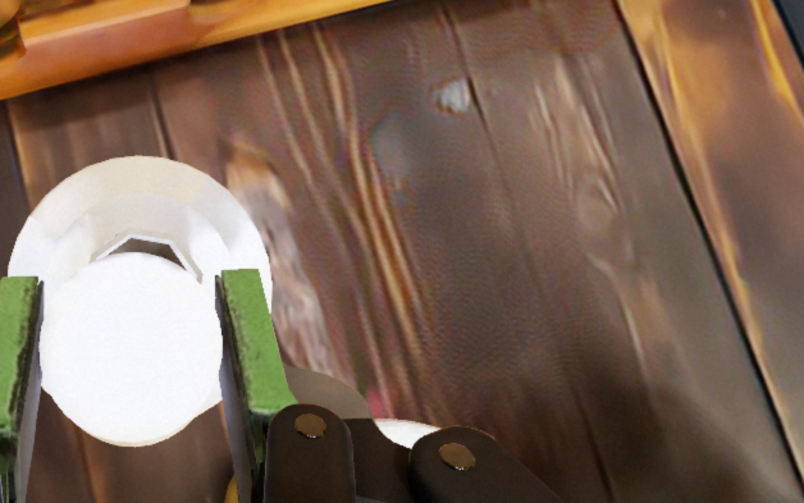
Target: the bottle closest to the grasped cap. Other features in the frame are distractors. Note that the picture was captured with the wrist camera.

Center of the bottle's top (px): (142, 288)
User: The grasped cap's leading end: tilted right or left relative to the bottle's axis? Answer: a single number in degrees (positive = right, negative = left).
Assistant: 2
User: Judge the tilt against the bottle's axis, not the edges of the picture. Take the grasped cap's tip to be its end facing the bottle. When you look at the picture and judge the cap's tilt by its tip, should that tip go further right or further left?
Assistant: The tip should go further left.
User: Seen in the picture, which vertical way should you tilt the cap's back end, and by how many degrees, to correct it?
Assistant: Down, 13°
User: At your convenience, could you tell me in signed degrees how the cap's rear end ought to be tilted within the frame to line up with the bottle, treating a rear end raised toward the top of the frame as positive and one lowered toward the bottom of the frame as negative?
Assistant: -13°
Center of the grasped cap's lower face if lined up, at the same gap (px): (143, 288)
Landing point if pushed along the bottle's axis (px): (133, 351)
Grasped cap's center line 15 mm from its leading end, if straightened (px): (133, 364)
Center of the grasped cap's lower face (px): (133, 357)
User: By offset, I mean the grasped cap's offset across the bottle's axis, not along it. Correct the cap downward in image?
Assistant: No
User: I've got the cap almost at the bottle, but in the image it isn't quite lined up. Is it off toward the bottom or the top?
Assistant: bottom
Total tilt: 13°
